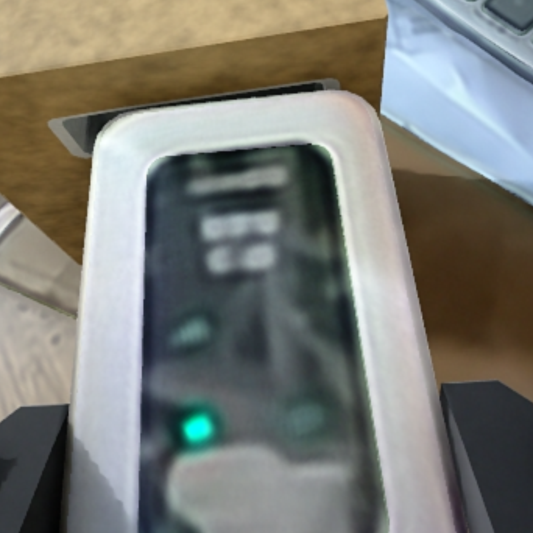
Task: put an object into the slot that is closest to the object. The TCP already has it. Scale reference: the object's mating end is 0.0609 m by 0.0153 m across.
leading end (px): (235,112)
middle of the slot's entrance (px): (197,120)
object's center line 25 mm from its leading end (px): (240,215)
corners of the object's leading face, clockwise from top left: (115,108), (348,82), (346,117), (133,140)
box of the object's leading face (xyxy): [115, 82, 348, 140]
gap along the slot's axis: 3.9 mm
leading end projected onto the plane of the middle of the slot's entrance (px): (234,99)

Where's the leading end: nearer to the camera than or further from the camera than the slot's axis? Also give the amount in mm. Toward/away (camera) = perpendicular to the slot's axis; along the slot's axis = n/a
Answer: 7.8 mm nearer

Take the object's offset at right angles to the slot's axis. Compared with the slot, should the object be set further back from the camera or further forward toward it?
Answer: Further back

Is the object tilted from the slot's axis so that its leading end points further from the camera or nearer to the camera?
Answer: nearer

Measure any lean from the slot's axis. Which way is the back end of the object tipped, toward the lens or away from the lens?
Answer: Away from the lens

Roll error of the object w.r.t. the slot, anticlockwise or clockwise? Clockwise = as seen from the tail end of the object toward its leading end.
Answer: clockwise

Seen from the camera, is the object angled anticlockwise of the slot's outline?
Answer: No
